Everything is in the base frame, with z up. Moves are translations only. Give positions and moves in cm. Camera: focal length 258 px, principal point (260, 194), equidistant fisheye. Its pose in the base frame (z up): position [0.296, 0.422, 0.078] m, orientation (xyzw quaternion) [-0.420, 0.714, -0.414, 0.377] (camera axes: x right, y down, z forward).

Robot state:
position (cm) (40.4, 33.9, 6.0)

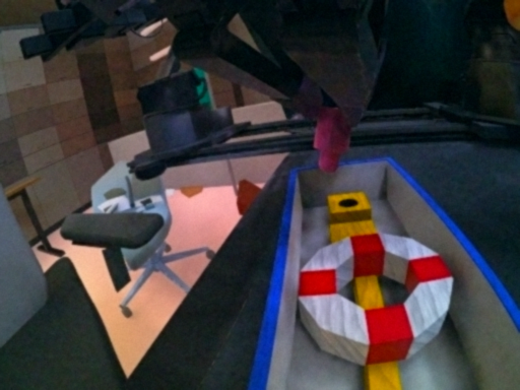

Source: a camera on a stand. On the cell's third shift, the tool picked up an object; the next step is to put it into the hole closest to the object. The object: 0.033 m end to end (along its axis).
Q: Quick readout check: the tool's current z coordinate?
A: 6.0
